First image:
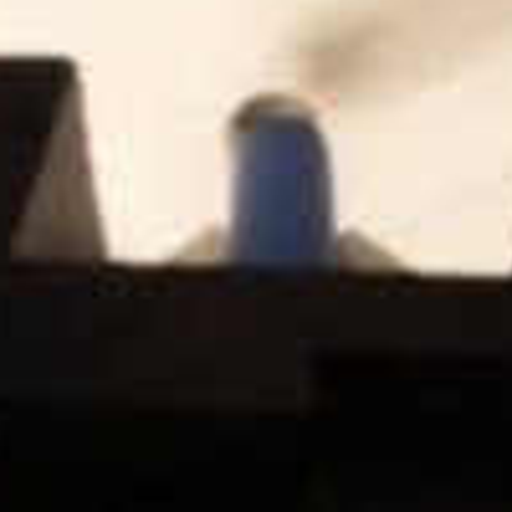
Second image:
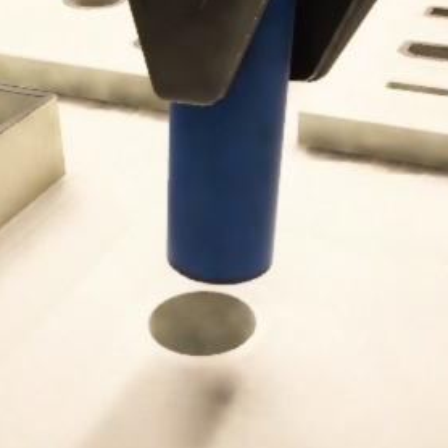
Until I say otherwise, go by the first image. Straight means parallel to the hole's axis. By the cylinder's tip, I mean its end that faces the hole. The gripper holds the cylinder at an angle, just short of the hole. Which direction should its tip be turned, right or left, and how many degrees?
Left, 4 degrees

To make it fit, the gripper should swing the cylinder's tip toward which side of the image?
Left

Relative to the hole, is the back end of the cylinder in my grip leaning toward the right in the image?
No

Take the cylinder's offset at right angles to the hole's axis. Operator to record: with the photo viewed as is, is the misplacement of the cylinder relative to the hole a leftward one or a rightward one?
Rightward

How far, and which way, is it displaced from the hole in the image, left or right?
0.7 mm right

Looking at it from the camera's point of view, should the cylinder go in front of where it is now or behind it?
behind
